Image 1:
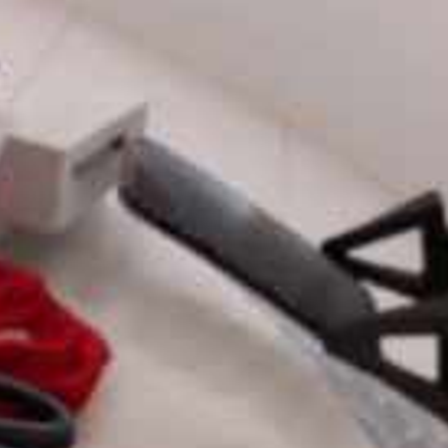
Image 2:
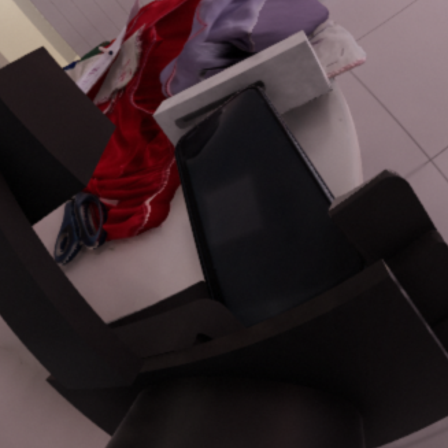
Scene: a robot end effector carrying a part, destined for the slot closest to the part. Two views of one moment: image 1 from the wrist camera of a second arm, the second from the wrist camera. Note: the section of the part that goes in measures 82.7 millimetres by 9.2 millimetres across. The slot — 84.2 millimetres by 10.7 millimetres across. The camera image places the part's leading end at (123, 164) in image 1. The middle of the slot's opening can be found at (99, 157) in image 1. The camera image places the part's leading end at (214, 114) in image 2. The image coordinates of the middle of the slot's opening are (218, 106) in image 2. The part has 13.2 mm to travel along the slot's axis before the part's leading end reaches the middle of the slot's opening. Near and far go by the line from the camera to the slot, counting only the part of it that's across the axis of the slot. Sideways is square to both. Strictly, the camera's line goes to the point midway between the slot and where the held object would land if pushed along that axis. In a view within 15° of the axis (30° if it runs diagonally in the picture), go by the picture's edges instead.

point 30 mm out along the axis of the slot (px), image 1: (154, 175)
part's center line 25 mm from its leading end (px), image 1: (166, 190)
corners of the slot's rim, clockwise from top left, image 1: (72, 166), (125, 132), (122, 149), (70, 185)
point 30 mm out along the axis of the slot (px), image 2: (211, 126)
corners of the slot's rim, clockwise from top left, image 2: (173, 120), (261, 79), (267, 90), (180, 130)
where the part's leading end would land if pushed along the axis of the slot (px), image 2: (217, 106)
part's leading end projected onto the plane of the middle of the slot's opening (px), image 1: (99, 156)
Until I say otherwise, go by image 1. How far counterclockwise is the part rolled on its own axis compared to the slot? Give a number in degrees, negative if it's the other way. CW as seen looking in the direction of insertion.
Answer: +6
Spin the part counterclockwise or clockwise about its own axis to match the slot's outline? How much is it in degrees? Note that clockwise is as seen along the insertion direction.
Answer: 6 deg clockwise
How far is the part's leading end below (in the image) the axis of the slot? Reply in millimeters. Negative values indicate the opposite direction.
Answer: -0.2
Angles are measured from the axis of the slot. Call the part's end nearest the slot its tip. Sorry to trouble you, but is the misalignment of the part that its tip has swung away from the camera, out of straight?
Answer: No
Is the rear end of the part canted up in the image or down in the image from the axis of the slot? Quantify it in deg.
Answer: 13 deg down
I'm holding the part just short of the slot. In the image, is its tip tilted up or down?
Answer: Up
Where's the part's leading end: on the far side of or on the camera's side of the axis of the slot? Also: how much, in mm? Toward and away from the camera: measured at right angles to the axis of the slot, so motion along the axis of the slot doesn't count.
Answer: 0.5 mm to the camera's side
